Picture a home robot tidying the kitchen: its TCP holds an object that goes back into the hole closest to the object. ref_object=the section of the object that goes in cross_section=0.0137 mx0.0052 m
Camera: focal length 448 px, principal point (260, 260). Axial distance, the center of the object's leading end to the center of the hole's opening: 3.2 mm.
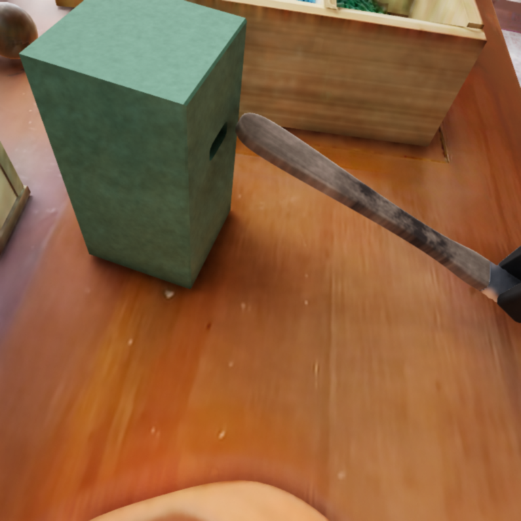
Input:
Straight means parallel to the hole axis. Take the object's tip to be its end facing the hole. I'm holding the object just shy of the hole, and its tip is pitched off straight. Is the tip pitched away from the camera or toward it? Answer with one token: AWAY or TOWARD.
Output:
TOWARD

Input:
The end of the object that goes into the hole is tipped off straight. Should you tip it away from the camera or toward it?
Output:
away

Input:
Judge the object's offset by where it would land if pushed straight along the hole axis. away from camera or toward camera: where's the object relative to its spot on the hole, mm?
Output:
away from camera, 5.2 mm

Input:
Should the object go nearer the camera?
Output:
Yes

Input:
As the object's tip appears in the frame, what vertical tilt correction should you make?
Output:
Tip tilted down

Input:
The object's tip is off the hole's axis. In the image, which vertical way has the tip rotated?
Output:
Up

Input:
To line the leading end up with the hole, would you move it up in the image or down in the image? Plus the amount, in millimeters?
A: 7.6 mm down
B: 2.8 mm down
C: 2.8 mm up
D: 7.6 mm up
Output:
A

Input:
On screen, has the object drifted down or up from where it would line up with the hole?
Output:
Up
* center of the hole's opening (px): (218, 140)
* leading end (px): (238, 121)
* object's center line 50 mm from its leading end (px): (365, 200)
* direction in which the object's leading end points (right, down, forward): [-0.85, -0.48, -0.20]
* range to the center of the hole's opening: 14.5 cm
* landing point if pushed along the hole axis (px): (228, 118)
